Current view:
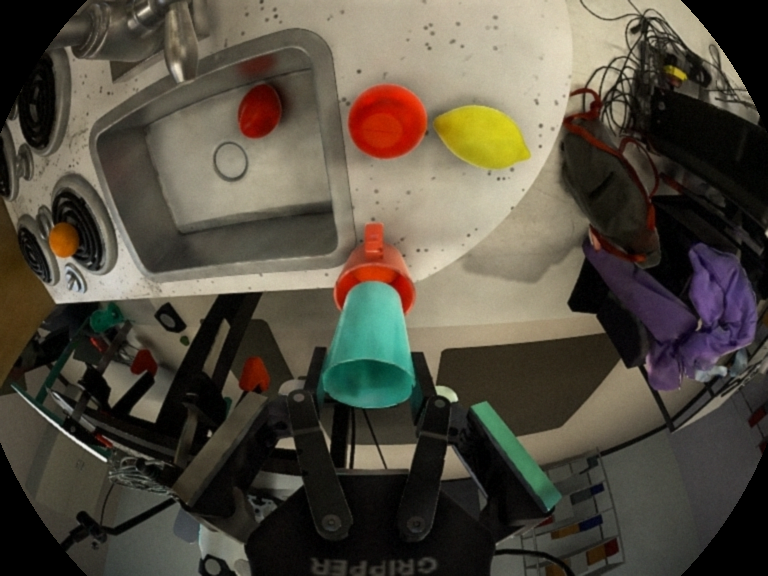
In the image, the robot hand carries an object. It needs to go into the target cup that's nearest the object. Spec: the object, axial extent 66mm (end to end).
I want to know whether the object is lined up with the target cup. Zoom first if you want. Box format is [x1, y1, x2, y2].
[250, 210, 490, 450]
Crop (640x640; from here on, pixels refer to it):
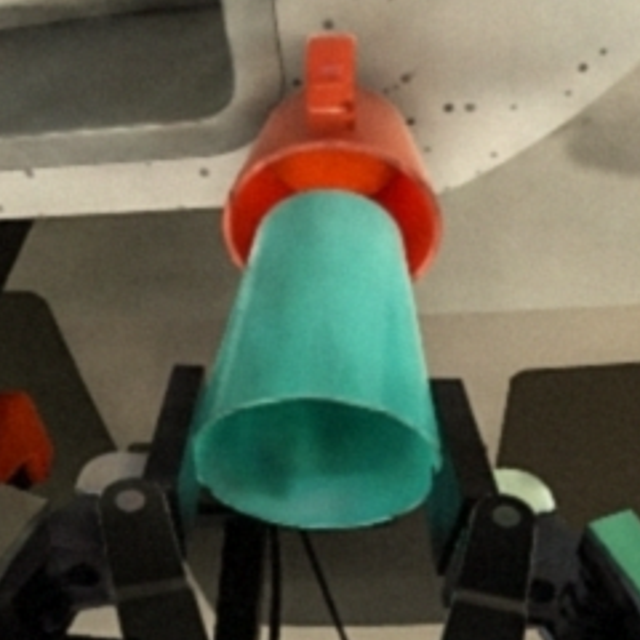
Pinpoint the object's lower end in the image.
[329, 245]
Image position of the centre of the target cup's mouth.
[331, 233]
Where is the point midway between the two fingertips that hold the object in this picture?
[314, 405]
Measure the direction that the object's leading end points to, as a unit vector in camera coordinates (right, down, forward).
[0.01, -0.63, 0.78]
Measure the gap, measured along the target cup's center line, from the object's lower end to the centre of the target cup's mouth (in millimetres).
10.2
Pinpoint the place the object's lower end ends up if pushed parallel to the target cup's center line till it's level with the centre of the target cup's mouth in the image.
[330, 219]
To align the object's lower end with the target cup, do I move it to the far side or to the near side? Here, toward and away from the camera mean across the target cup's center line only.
Far side
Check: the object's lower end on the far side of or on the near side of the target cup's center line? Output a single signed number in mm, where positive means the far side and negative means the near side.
-5.0
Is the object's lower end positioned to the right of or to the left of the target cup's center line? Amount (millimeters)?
0.5 mm left
